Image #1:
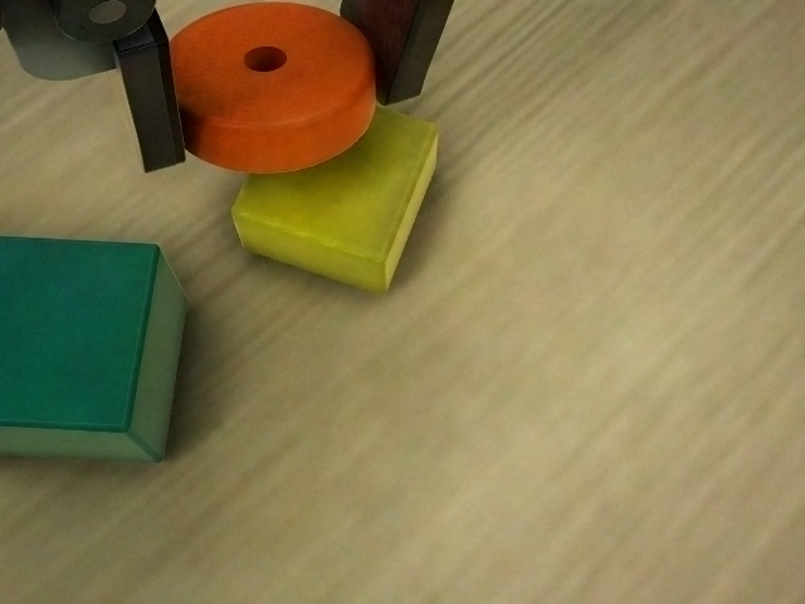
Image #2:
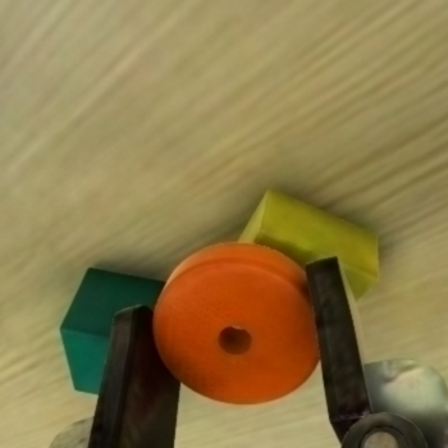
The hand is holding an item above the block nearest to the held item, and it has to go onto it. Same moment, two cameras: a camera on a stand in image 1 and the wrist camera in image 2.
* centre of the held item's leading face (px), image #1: (271, 107)
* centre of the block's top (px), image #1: (336, 166)
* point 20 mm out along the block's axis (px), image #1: (329, 106)
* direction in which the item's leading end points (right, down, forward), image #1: [-0.01, 0.65, 0.76]
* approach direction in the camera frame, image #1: [-0.01, 0.37, 0.93]
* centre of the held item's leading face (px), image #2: (241, 315)
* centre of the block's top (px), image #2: (290, 296)
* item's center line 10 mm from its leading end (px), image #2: (236, 339)
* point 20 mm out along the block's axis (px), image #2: (283, 361)
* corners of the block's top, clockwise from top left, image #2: (261, 230), (381, 281), (314, 348), (211, 309)
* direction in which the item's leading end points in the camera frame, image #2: [0.14, -0.50, 0.86]
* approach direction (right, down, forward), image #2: [0.17, -0.75, 0.64]
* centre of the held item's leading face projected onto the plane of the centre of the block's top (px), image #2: (248, 276)
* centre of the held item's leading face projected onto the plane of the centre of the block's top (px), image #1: (279, 144)

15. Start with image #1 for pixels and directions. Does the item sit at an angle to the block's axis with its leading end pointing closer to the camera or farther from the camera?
closer

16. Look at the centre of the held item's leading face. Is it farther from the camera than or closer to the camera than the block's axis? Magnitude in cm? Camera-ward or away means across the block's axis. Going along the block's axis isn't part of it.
farther, 0.68 cm

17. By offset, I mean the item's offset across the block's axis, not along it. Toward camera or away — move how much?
6.8 mm toward the camera.

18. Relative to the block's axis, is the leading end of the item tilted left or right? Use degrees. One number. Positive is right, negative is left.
-3.7

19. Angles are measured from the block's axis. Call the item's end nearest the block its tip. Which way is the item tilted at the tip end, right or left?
Left

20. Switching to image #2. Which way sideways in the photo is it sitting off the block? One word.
left

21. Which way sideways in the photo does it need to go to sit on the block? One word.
right
